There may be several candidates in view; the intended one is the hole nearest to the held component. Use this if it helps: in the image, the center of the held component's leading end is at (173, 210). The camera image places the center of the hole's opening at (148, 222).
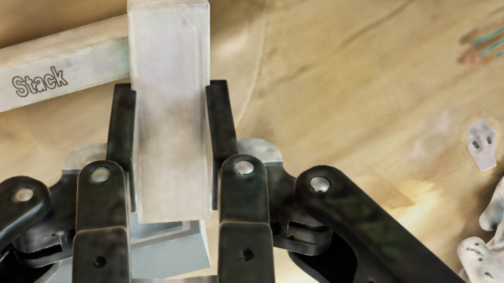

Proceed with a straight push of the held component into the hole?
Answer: Not yet. Swing the held component's tail end 13° left and 3° to the near side, pivoting on its leading end. Shift the held component 9.8 mm left and 15.5 mm to the far side. Then push it straight in.

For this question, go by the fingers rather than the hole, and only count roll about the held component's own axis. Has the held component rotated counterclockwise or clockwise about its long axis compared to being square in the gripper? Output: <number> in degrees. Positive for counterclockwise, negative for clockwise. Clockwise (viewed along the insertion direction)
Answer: 3
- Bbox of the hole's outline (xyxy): [115, 202, 183, 244]
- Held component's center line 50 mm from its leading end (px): (169, 76)
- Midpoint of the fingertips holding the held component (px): (171, 104)
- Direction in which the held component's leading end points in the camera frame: [0.01, 0.94, 0.34]

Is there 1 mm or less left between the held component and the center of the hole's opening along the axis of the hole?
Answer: No
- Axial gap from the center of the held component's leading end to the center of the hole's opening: 13.2 mm
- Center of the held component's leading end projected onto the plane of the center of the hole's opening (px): (182, 239)
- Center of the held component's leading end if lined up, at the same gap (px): (139, 195)
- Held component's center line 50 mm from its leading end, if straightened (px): (134, 86)
